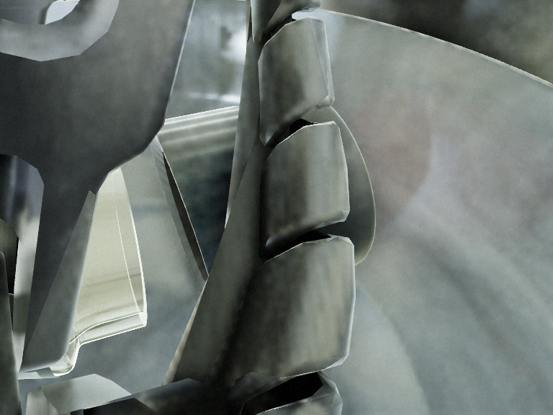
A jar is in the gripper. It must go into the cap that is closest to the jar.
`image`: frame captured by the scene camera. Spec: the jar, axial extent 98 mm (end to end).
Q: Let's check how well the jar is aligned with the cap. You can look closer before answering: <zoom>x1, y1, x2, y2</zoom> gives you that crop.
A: <zoom>0, 70, 330, 400</zoom>
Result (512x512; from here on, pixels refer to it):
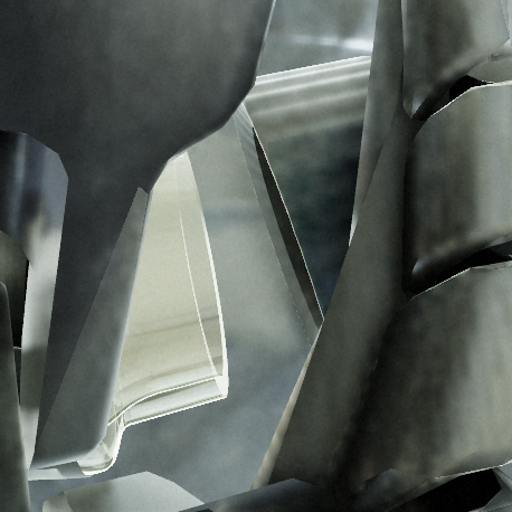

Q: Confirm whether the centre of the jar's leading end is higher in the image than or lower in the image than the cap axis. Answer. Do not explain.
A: Higher

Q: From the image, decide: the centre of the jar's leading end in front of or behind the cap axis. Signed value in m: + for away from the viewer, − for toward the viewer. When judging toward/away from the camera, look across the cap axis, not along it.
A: -0.0021
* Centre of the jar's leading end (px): [198, 263]
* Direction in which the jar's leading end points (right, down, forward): [0.89, -0.16, 0.43]
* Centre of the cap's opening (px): [284, 248]
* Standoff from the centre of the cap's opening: 0.0105 m

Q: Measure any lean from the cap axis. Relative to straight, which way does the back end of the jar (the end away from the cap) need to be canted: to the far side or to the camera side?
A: Far side

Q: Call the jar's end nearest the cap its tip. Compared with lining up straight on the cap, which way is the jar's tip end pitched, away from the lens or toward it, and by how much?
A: Away from the lens, 8°
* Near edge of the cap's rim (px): [297, 245]
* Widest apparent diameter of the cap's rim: 297 px
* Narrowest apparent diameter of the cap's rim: 22 px
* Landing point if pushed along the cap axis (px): [281, 235]
